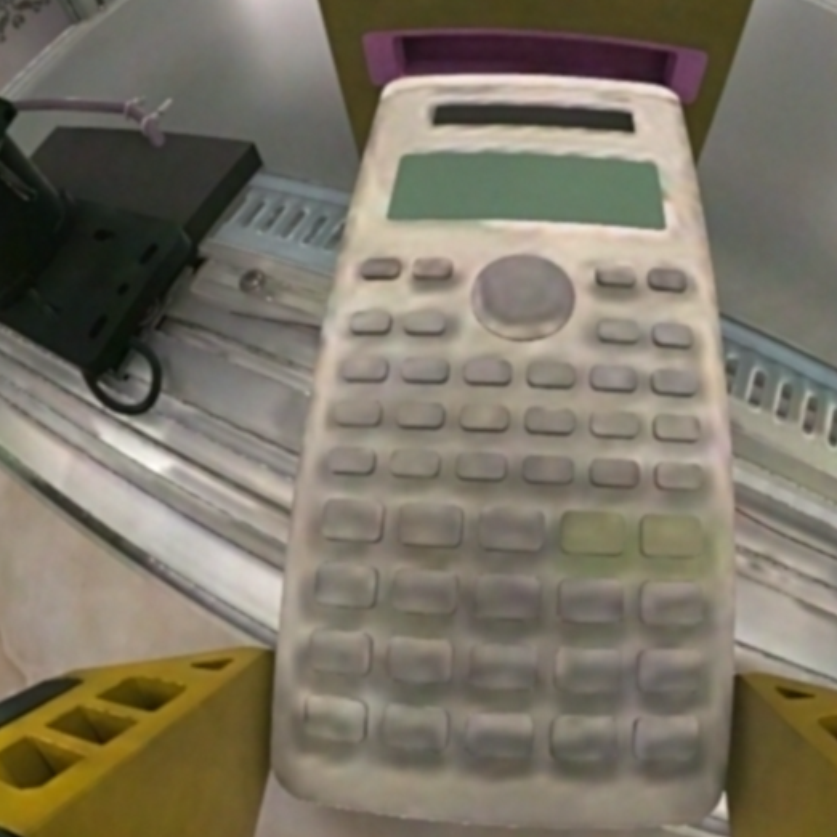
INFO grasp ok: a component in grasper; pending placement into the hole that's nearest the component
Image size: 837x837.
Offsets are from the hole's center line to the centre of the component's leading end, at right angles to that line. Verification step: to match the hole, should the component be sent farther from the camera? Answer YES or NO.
YES
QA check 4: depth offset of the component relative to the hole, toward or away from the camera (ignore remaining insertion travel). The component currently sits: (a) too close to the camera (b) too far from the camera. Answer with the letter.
a
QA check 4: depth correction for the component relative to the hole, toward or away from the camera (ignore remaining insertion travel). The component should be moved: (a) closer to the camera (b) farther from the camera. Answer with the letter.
b
